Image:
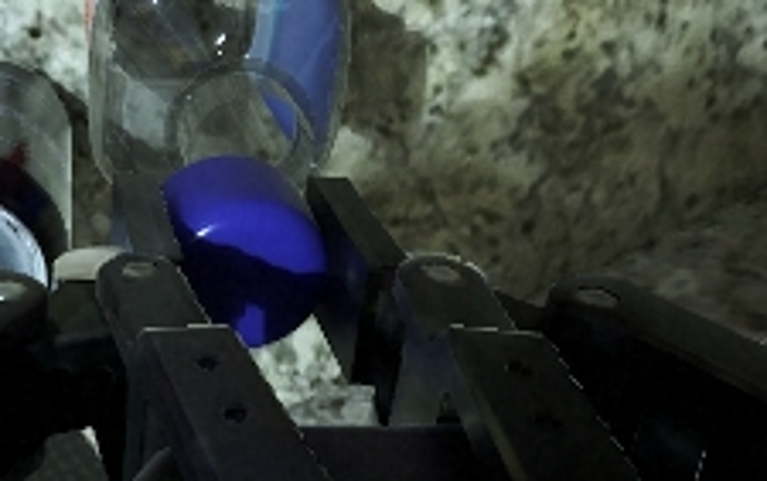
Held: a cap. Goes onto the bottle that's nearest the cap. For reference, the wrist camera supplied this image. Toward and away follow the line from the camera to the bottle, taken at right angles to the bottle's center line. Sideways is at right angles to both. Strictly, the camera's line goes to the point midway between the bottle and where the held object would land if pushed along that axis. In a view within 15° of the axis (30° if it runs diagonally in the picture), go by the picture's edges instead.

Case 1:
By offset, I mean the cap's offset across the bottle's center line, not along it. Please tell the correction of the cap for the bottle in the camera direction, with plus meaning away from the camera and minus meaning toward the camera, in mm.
-6.1 mm
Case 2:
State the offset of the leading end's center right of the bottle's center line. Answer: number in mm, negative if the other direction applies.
-10.1
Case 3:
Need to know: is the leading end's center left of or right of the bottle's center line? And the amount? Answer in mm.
left, 10.1 mm
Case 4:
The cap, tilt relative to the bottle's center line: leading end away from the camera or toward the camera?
toward
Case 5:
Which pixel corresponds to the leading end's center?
[222, 229]
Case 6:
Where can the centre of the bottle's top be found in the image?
[250, 156]
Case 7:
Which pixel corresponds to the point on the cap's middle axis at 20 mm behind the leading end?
[245, 288]
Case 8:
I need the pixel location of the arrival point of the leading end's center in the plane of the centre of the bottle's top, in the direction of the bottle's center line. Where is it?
[213, 201]
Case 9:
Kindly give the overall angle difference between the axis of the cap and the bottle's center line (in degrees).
5°
